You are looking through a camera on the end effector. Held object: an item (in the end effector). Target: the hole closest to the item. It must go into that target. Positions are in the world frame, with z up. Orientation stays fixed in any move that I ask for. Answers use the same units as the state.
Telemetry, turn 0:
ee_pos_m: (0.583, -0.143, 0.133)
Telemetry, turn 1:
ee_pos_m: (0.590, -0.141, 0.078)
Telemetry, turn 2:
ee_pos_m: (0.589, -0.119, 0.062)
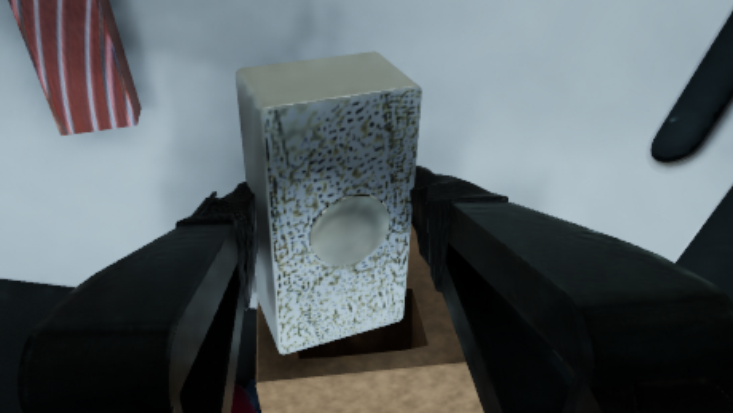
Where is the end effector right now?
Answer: (0.589, -0.119, 0.062)
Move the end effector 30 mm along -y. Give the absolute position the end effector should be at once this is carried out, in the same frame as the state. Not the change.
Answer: (0.589, -0.149, 0.062)
